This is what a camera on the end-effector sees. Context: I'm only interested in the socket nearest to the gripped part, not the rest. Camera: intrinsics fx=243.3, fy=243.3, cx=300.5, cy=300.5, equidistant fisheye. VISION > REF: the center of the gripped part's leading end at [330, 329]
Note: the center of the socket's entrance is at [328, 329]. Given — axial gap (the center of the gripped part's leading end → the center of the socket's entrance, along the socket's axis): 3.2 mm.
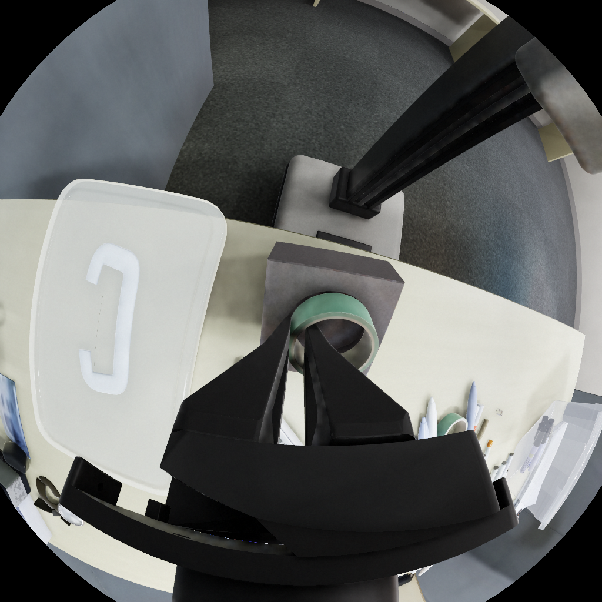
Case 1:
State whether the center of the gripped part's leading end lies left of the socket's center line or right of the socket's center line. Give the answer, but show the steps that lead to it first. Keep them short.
Leading end at [330, 329], socket at [328, 329]
Gap along the axis ≈ 3.2 mm
Pushed straight in, it lands at [330, 325]
Its miss has a component of 1.7 px right
Scale that way ≈ 1.89 px/mm
Offset = 1.7 / 1.89 = 0.9 mm
Answer: right
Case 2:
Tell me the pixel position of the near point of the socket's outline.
[325, 291]
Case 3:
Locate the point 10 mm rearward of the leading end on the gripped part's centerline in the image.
[332, 341]
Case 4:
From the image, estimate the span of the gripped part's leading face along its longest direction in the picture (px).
83
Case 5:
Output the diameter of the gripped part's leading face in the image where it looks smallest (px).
66
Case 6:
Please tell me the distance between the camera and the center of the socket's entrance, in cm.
13.0 cm
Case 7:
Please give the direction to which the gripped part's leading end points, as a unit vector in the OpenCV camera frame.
[0.02, -0.50, 0.87]
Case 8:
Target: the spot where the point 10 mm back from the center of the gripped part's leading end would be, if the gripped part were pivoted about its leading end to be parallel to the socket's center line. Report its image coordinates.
[331, 341]
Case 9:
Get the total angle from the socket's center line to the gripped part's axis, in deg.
1
